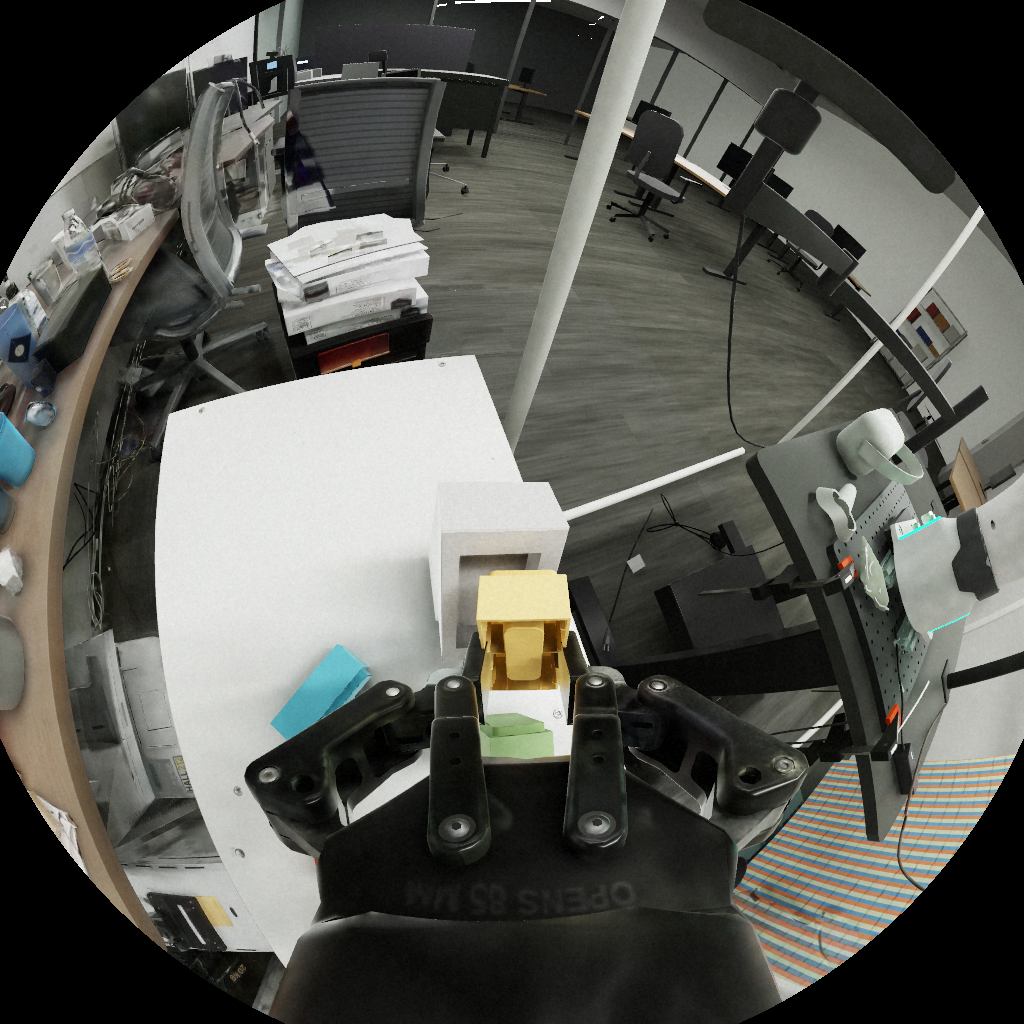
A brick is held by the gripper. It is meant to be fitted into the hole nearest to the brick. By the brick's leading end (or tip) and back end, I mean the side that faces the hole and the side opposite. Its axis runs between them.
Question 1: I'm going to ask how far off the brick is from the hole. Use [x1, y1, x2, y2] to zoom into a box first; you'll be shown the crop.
[400, 480, 610, 690]
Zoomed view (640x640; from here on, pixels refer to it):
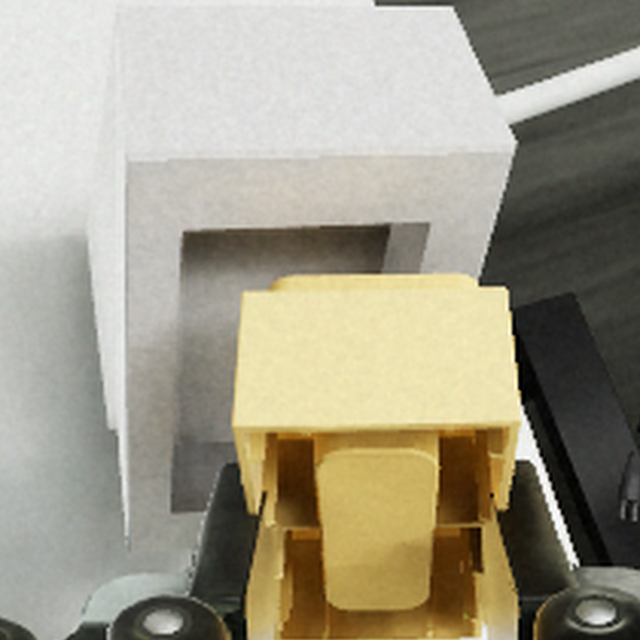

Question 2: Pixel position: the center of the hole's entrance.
(285, 387)

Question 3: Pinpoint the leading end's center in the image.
(374, 404)

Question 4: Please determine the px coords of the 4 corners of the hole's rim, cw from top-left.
(181, 230), (431, 221), (363, 500), (170, 514)

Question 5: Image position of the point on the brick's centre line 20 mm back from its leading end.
(376, 527)

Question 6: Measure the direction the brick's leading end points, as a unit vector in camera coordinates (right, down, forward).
[0.00, -0.66, 0.75]

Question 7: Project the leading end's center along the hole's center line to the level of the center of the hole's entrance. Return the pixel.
(366, 371)

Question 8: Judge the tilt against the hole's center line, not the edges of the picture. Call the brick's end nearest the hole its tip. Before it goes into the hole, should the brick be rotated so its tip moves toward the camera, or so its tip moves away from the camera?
It should be rotated so its tip moves away from the camera.

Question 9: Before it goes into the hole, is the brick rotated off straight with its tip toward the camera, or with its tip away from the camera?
It's rotated with its tip toward the camera.

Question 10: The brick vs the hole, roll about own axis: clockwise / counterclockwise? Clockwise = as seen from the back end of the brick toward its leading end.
Counterclockwise

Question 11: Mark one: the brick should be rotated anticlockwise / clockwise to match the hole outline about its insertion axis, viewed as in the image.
clockwise

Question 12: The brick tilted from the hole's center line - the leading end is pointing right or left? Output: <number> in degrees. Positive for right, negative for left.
11.2

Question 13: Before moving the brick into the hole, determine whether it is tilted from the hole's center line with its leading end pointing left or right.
Right
